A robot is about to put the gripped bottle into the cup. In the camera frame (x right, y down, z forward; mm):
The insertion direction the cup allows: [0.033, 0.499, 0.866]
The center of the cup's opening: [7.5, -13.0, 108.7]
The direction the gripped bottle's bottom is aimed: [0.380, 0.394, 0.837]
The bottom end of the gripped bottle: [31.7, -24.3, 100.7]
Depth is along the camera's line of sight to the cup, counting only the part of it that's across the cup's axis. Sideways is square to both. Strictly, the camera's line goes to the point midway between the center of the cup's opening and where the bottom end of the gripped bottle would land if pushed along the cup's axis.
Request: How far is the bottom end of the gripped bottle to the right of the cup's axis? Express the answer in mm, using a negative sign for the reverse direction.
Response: +23

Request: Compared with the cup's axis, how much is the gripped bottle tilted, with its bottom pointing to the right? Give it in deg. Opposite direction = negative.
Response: +18.7

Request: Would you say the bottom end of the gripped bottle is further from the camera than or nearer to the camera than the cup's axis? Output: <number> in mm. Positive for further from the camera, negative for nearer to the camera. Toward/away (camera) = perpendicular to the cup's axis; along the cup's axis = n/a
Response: +11

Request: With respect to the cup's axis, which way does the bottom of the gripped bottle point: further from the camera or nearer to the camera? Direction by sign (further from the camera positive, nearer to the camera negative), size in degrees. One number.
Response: +9.6
